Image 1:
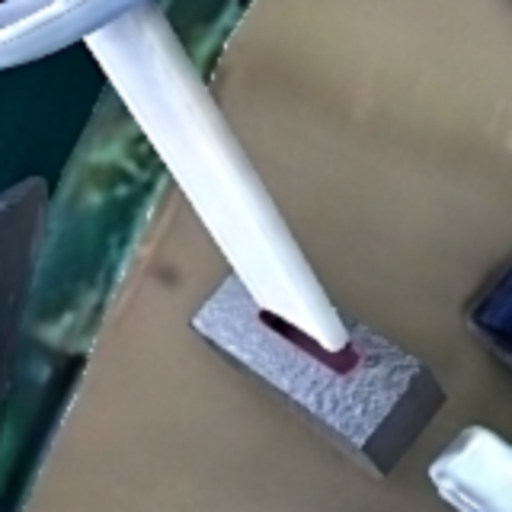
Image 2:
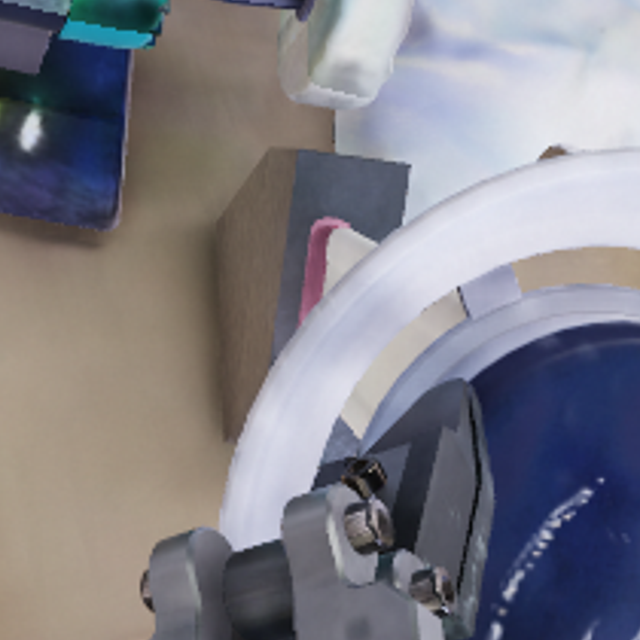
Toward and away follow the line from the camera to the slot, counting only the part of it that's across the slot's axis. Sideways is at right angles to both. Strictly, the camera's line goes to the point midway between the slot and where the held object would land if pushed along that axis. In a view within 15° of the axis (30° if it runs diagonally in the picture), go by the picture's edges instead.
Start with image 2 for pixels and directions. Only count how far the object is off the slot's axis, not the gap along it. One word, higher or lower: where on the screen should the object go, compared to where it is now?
lower

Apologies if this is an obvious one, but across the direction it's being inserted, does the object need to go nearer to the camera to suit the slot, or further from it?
further

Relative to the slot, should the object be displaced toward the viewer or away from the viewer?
Away from the viewer

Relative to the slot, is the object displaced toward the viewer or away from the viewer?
Toward the viewer

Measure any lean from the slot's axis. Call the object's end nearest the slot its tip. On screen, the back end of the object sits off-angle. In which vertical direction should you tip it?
Up

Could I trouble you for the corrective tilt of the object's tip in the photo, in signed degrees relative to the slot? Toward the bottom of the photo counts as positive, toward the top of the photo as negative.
+6°

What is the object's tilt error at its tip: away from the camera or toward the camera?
The tip is off by 5° away from the camera.
